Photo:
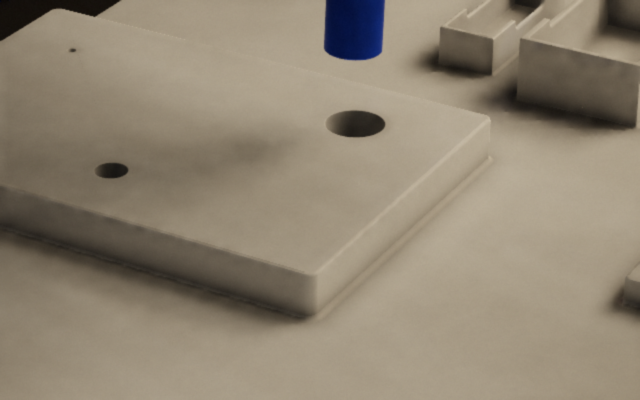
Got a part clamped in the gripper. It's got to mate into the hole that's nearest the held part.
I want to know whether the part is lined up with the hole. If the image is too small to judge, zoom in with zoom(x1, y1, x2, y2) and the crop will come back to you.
zoom(300, 0, 500, 200)
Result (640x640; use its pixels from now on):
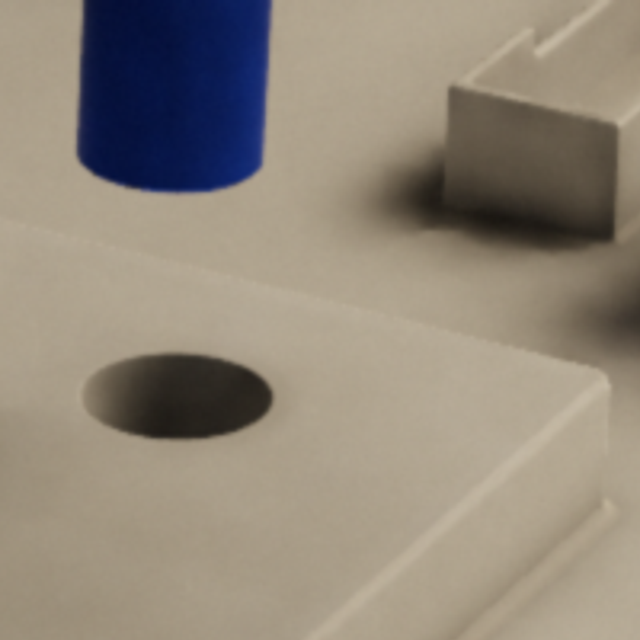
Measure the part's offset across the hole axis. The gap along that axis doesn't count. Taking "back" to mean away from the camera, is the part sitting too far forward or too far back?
too far forward
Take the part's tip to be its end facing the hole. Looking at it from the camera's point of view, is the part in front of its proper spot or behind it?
front
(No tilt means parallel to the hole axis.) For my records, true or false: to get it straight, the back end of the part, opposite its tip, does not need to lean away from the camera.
True
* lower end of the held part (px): (169, 161)
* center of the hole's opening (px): (176, 395)
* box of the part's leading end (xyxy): [76, 127, 262, 195]
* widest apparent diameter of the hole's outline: 190 px
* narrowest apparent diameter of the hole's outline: 85 px
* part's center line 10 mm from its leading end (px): (174, 52)
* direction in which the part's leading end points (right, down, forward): [-0.04, 0.91, 0.42]
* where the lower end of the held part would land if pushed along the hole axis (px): (164, 407)
